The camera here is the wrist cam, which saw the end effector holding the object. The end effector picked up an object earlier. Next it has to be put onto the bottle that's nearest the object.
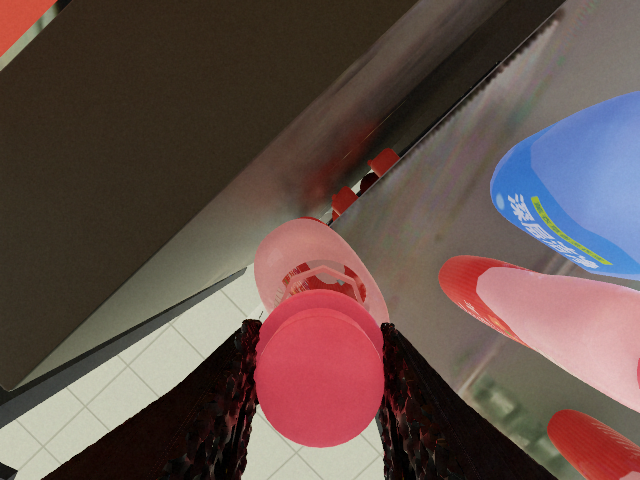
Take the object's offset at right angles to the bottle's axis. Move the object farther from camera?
No
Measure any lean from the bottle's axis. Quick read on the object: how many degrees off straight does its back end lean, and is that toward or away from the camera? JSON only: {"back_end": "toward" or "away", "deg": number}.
{"back_end": "toward", "deg": 7}
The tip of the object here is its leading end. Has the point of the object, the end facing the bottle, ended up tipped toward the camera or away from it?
Away from it
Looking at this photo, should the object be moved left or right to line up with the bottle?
It should be moved right.
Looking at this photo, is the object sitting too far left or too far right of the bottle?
It's sitting too far left.
